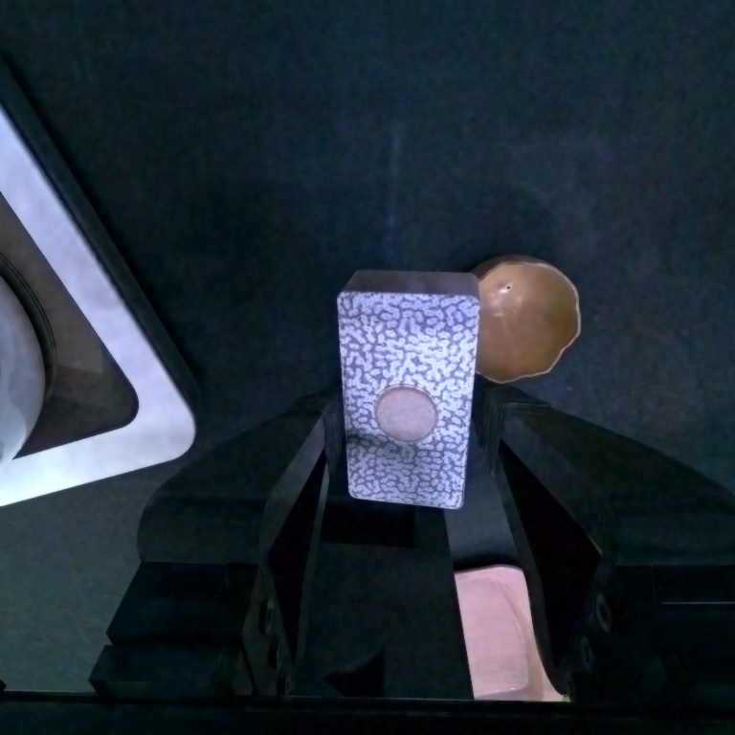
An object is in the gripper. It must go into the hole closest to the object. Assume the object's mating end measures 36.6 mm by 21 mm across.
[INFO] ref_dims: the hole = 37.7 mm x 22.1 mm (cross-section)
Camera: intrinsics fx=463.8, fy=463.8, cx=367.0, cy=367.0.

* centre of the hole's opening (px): (367, 519)
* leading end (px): (407, 482)
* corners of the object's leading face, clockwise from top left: (361, 458), (461, 467), (461, 511), (349, 498)
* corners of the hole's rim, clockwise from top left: (319, 494), (417, 500), (422, 548), (312, 541)
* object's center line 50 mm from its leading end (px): (410, 350)
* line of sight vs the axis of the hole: 43 deg
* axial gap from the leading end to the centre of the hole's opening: 20.0 mm
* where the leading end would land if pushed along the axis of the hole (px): (401, 524)
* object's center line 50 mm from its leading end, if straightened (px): (427, 352)

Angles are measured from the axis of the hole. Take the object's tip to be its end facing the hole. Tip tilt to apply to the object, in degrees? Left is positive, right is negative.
+6°

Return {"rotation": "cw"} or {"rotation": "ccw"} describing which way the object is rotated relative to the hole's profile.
{"rotation": "cw"}

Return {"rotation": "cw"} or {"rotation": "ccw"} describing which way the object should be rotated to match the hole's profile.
{"rotation": "ccw"}

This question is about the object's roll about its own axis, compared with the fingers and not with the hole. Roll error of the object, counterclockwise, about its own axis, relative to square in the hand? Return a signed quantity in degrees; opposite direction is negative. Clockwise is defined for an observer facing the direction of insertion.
-8

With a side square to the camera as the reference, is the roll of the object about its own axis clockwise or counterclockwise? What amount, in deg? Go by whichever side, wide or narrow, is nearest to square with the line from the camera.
clockwise, 5 deg
